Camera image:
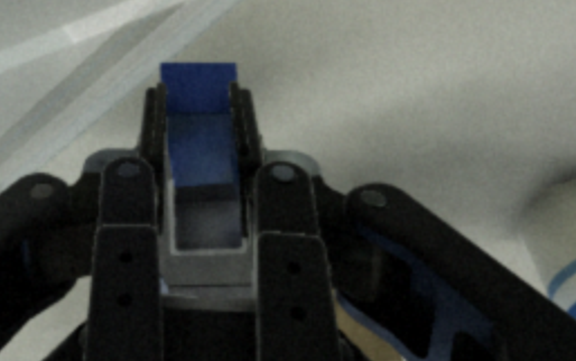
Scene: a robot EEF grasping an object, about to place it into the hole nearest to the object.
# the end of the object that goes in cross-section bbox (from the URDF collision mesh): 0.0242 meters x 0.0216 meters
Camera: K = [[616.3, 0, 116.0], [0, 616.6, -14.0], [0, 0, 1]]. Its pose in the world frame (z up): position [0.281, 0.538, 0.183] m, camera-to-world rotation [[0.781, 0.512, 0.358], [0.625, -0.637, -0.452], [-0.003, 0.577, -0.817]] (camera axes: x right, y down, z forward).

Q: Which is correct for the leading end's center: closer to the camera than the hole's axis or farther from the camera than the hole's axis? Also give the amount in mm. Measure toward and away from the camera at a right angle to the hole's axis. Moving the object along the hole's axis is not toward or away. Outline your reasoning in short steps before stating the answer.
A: Leading end at (204, 159), hole at (208, 214)
Gap along the axis ≈ 36.1 mm
Pushed straight in, it lands at (208, 227)
Its miss has a component of 13.0 px closer to the camera
Scale that way ≈ 2.53 px/mm
Offset = 13.0 / 2.53 = 5.1 mm
=> Closer, 5.1 mm

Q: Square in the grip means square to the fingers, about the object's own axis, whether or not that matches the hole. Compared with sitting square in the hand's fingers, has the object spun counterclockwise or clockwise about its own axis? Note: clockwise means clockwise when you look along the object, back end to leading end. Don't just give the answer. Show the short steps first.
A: Across its leading end, its midline runs from (172, 161) to (236, 157)
Square in the fingers, that would run from (172, 159) to (237, 159)
So it's rolled about 4° counterclockwise
=> Counterclockwise

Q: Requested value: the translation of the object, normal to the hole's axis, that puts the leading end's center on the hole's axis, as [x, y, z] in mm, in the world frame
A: [0.5, 0.5, -5.1]

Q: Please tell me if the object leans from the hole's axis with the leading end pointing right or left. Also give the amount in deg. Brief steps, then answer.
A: Leading end at (204, 159)
30 mm back along its center line: (199, 80)
If it were straight, that would be at (200, 91)
The difference has a component of 1.1 px left
At about 3.47 px/mm, that's 1.1 / 3.47 = 0.3 mm
Its back end leans asin(0.3 / 30) = 1° that way, so its leading end points right
=> Right, 1°

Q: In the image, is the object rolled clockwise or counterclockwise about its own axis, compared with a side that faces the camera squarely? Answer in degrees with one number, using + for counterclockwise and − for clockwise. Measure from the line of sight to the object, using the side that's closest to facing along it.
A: 2

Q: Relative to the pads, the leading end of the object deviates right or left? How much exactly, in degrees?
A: Right, 3°

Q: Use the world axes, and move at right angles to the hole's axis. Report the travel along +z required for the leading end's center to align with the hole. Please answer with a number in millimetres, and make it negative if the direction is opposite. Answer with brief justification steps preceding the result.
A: Move right ≈ 0.4 mm, along [0.70, 0.71, 0.07]
Move farther from the camera ≈ 5.1 mm, along [0.05, 0.05, -1.00]
z: 0.4 × 0.07 + 5.1 × -1.0 = -5.1 mm
=> -5.1

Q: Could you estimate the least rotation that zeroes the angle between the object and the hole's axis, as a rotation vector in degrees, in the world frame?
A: [6, 6, 0]

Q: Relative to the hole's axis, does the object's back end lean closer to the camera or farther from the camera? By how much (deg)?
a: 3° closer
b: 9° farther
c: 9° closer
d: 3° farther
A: b

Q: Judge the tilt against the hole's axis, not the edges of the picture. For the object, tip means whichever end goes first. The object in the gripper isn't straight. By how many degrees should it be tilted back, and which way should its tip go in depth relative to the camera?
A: 9°, tip away from the camera

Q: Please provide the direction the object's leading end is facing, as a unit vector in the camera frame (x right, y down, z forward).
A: [0.11, 0.89, 0.44]
